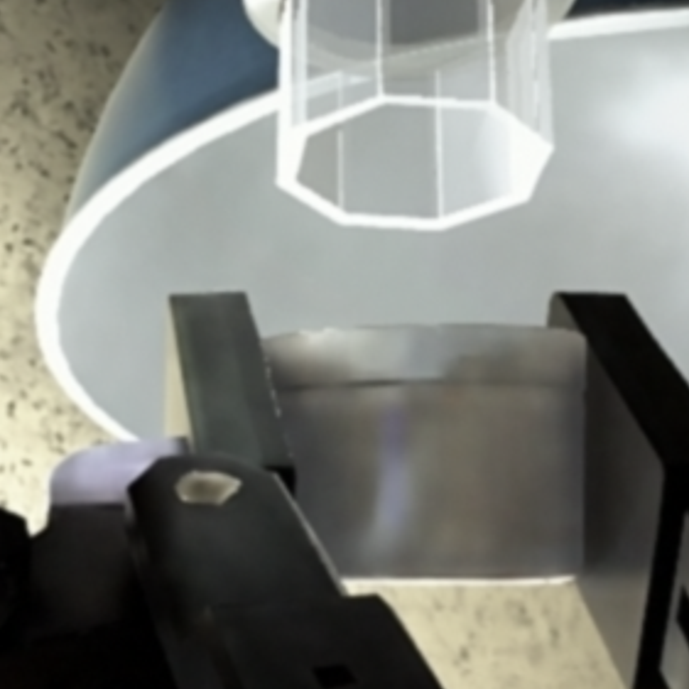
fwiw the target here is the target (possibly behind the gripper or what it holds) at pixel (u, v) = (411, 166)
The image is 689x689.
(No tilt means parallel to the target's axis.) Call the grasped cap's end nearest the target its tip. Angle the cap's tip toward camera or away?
away
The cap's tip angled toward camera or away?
toward
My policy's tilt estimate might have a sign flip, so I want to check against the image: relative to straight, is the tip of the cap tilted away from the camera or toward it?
The tip is tilted toward the camera.
